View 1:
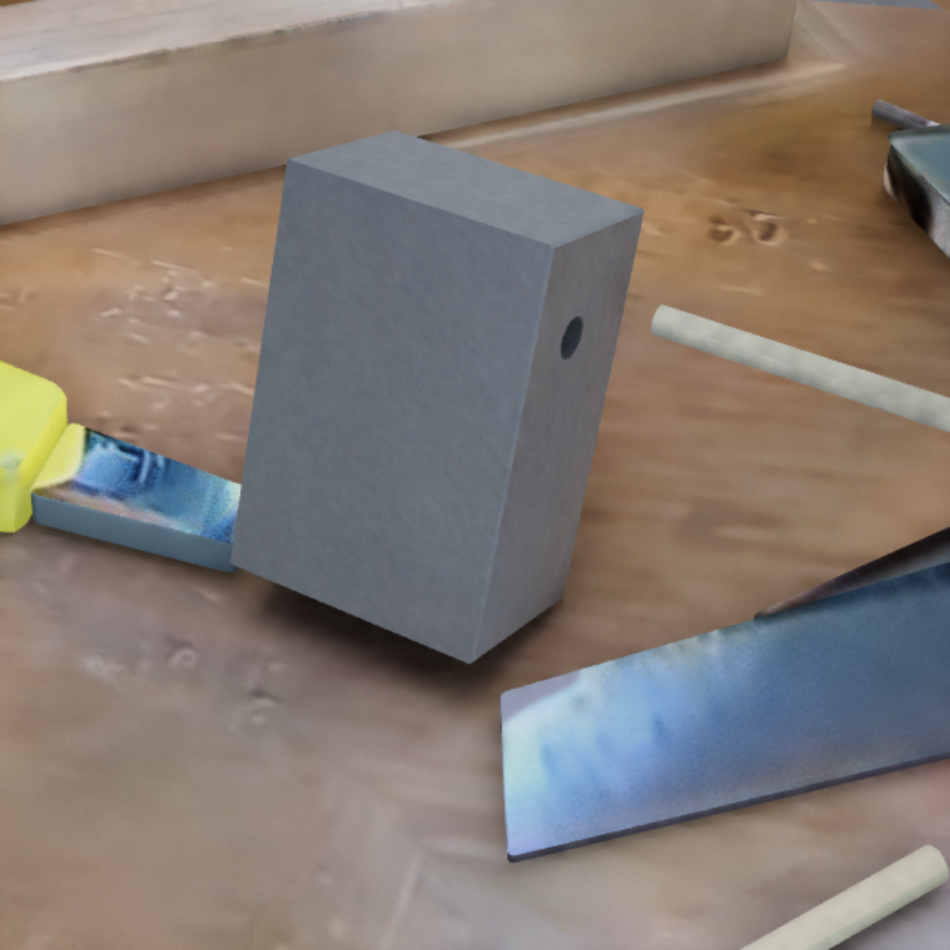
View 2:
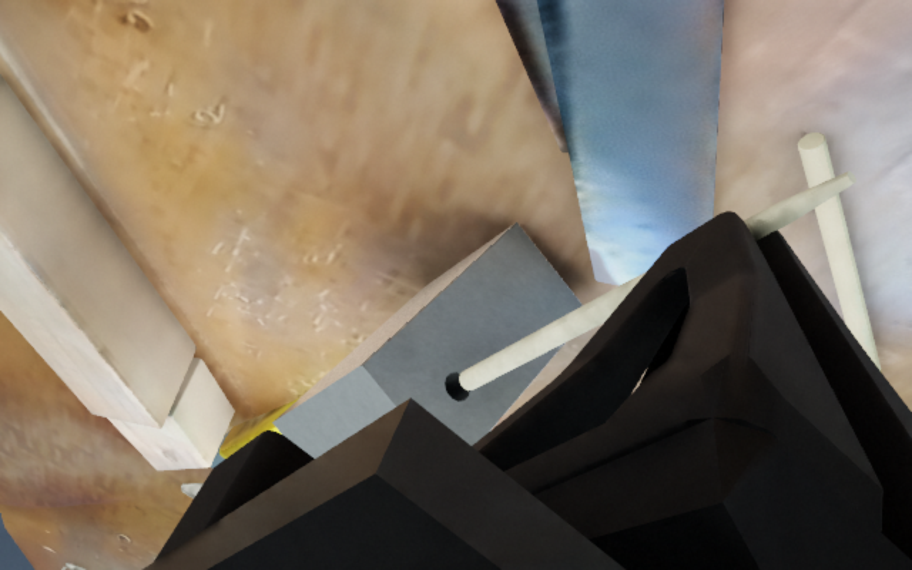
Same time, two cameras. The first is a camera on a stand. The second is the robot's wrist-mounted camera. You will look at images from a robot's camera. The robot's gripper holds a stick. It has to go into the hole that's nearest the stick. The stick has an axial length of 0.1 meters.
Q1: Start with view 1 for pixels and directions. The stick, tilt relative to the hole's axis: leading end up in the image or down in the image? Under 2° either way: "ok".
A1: ok
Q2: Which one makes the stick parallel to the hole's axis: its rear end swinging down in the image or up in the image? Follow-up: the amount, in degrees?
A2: 0°
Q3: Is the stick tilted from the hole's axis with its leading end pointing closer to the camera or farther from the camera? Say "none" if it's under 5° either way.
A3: none
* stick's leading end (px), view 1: [657, 319]
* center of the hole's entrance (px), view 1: [571, 338]
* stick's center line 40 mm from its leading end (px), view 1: [899, 398]
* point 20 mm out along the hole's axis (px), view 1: [685, 377]
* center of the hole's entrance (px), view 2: [457, 386]
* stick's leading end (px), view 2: [467, 380]
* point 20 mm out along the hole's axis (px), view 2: [507, 360]
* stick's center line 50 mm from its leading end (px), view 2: [618, 300]
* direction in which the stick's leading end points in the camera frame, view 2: [-0.56, 0.38, 0.74]
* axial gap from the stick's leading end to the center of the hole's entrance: 13 mm
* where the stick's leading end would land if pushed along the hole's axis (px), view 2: [436, 397]
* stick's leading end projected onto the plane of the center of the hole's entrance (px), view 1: [585, 295]
